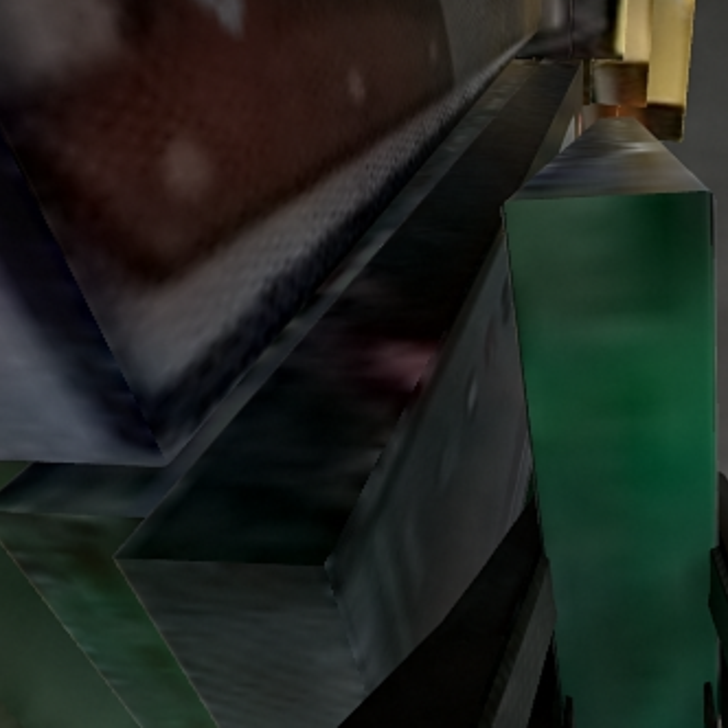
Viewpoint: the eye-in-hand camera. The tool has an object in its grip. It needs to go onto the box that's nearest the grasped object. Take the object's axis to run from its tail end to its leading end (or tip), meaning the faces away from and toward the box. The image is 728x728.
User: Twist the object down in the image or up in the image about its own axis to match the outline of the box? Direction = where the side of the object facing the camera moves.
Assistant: down

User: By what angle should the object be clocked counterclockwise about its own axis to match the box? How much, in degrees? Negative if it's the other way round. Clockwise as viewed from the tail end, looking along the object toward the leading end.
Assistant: 13

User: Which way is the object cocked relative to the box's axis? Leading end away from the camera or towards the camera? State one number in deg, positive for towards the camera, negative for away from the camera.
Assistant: -1

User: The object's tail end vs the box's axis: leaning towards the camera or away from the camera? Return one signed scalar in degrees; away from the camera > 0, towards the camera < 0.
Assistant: -1

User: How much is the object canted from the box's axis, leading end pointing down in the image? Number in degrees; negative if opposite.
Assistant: 7

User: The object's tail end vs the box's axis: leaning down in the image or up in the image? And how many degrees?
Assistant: up, 7°

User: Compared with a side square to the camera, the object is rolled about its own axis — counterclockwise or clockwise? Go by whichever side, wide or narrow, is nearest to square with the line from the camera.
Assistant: counterclockwise

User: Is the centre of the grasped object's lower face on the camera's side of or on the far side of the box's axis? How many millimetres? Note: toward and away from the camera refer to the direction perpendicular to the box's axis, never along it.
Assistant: Unclear from this view: somewhere between 21.0 mm to the camera's side and 6.0 mm to the far side. A closer look or another angle would help.

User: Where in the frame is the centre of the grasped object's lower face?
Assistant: (595, 284)

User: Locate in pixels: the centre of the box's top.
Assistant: (546, 282)

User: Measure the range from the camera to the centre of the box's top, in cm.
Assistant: 22.2 cm

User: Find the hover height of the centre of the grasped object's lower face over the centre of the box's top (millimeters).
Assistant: 18.1 mm

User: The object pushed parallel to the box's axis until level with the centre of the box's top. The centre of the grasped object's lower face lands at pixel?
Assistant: (546, 281)

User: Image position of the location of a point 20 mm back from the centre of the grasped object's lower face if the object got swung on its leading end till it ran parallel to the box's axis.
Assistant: (648, 287)
